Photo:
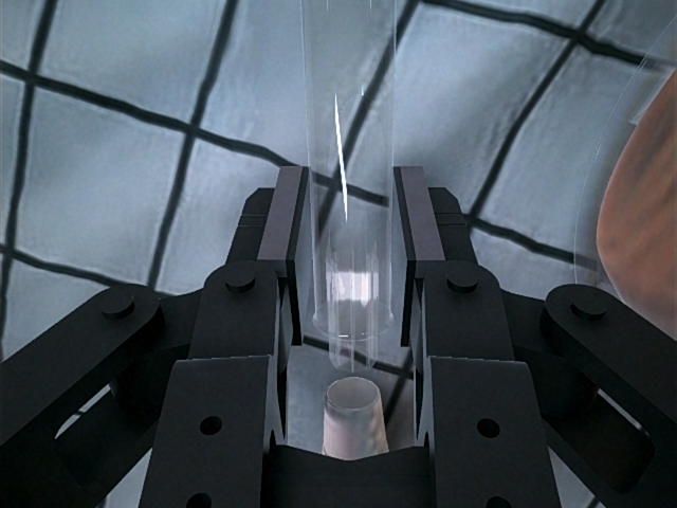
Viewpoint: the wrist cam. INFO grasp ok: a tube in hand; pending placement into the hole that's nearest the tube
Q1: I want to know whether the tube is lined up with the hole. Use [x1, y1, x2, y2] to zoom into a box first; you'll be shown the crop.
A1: [270, 180, 510, 420]
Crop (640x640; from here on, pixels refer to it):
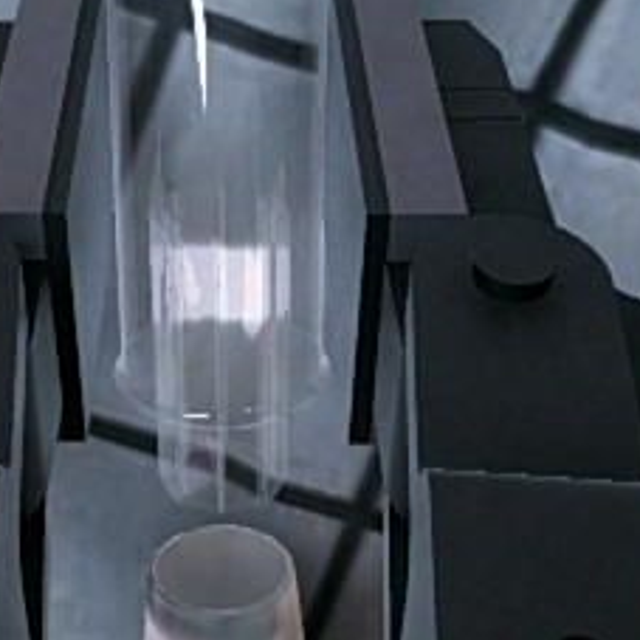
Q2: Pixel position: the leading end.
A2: (223, 474)
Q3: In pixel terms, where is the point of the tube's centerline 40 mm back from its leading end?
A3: (217, 102)
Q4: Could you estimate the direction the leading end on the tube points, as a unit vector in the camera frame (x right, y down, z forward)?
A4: [0.02, 0.91, 0.42]
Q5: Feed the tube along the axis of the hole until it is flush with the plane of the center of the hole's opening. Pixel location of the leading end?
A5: (226, 545)
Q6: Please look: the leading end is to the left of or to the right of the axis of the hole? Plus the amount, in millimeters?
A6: Right, 0.7 mm
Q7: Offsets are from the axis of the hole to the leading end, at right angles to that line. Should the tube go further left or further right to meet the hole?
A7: left
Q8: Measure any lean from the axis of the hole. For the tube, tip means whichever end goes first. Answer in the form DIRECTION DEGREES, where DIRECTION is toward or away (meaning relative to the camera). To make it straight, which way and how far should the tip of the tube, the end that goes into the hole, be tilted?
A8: toward 2
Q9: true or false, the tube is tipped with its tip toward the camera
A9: false
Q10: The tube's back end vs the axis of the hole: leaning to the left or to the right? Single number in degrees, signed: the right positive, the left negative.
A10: 1
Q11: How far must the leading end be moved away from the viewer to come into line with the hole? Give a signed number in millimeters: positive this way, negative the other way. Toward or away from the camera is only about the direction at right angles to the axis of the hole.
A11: -3.5
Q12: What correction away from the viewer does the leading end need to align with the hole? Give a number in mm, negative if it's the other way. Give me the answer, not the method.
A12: -3.5
